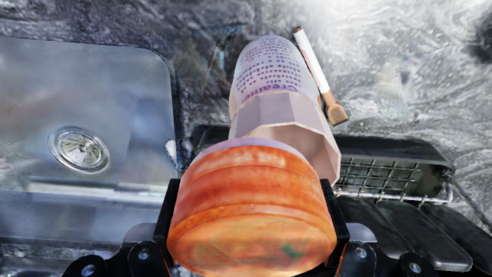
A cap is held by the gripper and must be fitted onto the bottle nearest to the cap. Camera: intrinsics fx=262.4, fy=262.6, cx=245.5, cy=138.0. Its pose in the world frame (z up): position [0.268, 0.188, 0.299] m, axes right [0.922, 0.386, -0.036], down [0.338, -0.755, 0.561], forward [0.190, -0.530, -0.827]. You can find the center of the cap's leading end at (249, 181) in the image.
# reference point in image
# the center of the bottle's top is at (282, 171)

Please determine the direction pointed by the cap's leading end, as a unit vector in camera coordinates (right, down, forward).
[-0.02, -0.70, 0.72]
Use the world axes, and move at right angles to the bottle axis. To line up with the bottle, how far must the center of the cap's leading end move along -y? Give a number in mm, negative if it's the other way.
-7
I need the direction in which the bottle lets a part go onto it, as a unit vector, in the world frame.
[0.00, 0.00, -1.00]
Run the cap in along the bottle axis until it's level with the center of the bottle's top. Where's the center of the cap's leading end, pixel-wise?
(249, 171)
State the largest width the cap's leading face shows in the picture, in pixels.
126 px
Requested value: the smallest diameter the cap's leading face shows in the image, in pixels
77 px
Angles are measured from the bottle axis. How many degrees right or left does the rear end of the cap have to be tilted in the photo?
2° left.
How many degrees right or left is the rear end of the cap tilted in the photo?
2° right.
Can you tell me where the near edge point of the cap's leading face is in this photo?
(244, 136)
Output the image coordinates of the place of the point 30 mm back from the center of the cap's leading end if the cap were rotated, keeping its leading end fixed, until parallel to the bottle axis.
(247, 229)
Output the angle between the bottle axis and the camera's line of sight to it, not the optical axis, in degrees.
42°
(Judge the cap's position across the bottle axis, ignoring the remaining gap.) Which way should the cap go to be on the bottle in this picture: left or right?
right
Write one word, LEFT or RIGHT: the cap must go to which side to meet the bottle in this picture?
RIGHT
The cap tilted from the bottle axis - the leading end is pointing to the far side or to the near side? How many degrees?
Near side, 10°
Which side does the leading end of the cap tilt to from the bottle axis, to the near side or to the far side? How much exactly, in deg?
Near side, 10°
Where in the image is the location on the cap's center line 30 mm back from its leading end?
(250, 236)
